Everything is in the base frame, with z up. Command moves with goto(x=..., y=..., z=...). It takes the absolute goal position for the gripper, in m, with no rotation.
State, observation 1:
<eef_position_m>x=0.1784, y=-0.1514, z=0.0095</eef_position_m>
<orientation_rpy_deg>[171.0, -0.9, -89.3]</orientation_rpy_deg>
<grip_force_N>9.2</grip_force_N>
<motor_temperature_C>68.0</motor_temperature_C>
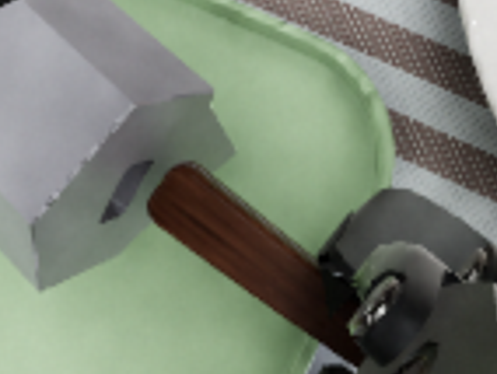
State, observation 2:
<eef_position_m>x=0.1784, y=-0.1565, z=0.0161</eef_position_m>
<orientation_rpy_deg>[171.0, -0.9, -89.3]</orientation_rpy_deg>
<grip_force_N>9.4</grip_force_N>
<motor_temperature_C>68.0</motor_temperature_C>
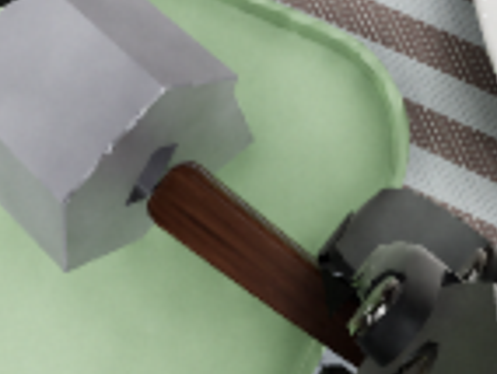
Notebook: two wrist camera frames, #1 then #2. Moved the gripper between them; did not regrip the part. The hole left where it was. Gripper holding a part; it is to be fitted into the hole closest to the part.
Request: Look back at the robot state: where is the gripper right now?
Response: x=0.1784, y=-0.1565, z=0.0161

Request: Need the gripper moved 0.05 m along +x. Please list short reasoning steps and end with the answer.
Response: Now at x=0.1784, y=-0.1565, z=0.0161
Move by x=0.0500, y=0.0000, z=0.0000
x: 0.1784 + 0.0500 = 0.2284
y: -0.1565 + 0.0000 = -0.1565
z: 0.0161 + 0.0000 = 0.0161
Answer: goto(x=0.2284, y=-0.1565, z=0.0161)
